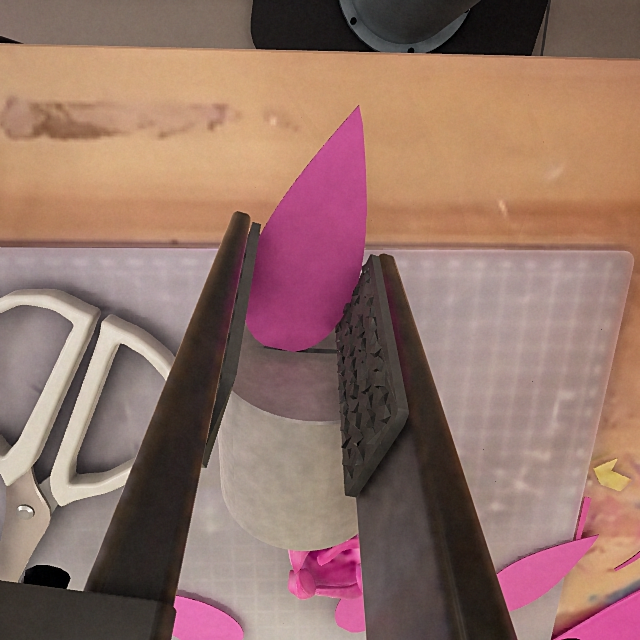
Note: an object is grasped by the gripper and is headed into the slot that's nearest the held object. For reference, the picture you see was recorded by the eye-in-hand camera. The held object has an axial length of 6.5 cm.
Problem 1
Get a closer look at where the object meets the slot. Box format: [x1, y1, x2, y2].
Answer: [80, 0, 470, 390]
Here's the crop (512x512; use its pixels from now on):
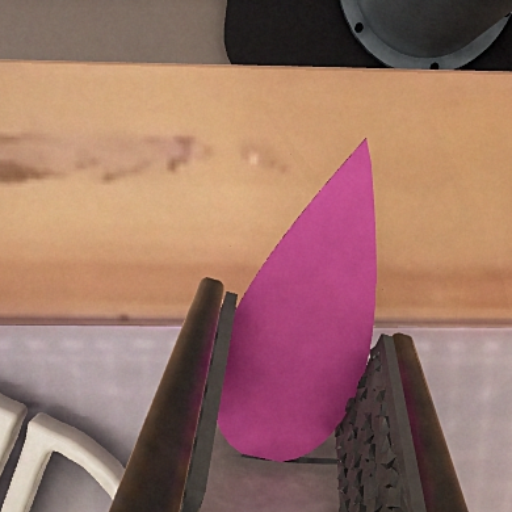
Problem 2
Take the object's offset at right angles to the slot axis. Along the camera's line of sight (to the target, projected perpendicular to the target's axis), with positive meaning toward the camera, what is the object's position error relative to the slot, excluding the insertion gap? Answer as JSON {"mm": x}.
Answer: {"mm": 3.1}
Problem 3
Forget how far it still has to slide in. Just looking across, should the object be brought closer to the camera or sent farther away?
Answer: farther away
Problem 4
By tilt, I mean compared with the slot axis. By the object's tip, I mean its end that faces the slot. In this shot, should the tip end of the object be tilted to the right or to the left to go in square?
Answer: It should be tilted to the right.
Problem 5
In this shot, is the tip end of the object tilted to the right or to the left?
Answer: It's tilted to the left.
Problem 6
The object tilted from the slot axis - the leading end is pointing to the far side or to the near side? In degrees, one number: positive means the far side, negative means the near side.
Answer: 3
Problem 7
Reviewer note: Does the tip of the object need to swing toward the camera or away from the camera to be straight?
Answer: The tip needs to swing 3° toward the camera.
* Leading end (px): (261, 457)
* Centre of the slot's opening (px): (306, 460)
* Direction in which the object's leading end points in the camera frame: [-0.28, 0.75, 0.60]
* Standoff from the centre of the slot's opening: 2.6 mm
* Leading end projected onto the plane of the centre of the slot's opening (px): (260, 467)
